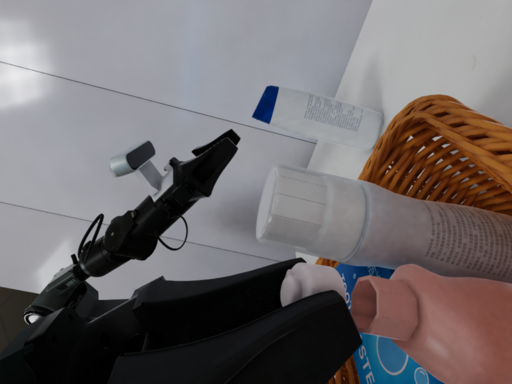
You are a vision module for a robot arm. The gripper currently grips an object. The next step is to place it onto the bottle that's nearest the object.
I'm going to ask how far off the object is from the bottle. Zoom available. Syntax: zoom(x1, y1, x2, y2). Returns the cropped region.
zoom(230, 214, 400, 384)
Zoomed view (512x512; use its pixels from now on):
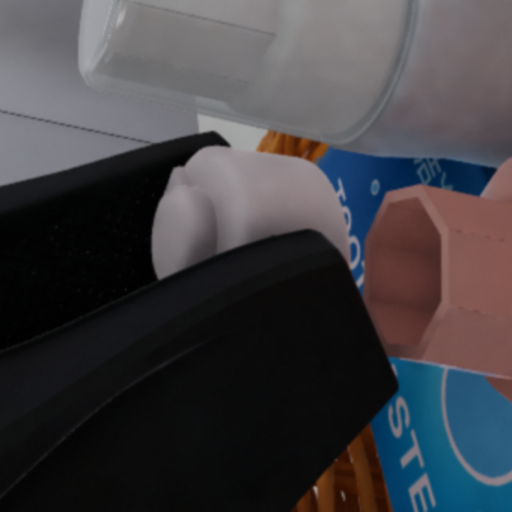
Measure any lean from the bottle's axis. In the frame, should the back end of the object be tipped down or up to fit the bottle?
up
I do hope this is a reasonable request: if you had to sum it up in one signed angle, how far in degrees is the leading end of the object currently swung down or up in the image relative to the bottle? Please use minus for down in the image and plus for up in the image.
+4°
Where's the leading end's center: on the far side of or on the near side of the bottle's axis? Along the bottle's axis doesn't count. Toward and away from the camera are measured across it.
Far side
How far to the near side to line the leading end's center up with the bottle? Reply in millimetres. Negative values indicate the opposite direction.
14.3
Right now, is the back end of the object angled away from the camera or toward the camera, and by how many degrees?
Toward the camera, 7 degrees
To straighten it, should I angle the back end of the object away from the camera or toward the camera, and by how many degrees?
Away from the camera, 7 degrees
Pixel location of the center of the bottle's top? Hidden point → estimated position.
x=402, y=270
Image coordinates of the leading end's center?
x=299, y=257
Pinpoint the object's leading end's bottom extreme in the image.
x=294, y=362
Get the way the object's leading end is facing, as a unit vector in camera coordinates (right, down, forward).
[0.95, 0.19, 0.24]
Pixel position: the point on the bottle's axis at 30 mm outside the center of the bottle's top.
x=157, y=221
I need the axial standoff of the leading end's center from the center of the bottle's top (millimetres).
6.6 mm
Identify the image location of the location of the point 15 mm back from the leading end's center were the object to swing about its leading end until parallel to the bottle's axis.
x=190, y=235
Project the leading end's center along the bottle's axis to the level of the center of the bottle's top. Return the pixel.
x=346, y=266
